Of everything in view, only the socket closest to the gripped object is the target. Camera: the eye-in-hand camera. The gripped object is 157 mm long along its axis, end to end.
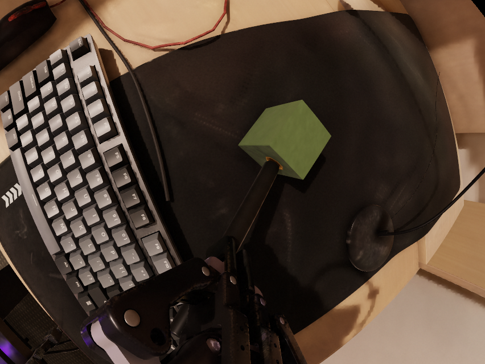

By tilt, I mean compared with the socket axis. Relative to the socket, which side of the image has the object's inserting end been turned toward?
Left
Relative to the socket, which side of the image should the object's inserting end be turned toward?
Right
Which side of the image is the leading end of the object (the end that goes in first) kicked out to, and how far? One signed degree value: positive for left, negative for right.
6°
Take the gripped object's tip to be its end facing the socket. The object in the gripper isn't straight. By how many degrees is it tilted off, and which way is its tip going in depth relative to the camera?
26°, tip away from the camera
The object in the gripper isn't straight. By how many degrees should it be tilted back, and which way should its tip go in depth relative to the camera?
26°, tip toward the camera
